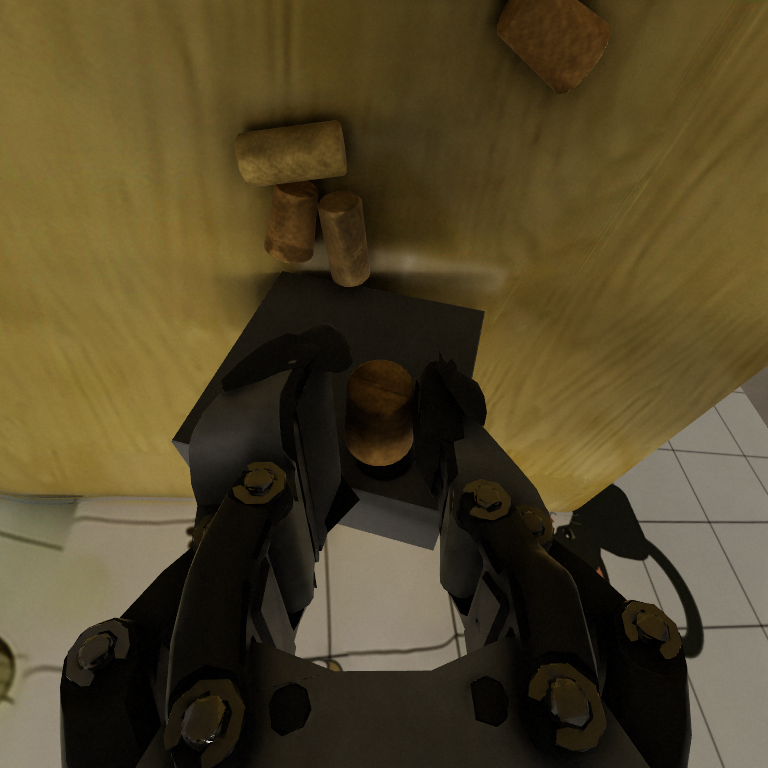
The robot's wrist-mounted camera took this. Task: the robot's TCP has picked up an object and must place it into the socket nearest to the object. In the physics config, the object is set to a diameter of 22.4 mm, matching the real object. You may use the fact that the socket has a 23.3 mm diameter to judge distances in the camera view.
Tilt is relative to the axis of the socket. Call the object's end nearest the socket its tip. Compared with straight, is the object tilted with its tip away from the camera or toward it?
It's tilted with its tip away from the camera.

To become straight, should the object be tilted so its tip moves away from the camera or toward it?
It should be tilted so its tip moves toward the camera.

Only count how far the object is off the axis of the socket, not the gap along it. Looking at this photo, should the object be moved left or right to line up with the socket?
It should be moved right.

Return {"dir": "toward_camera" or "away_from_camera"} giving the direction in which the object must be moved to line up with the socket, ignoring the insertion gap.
{"dir": "away_from_camera"}

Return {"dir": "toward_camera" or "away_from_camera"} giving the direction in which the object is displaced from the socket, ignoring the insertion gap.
{"dir": "toward_camera"}

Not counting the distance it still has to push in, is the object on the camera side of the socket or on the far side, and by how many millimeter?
On the camera side, 6 mm.
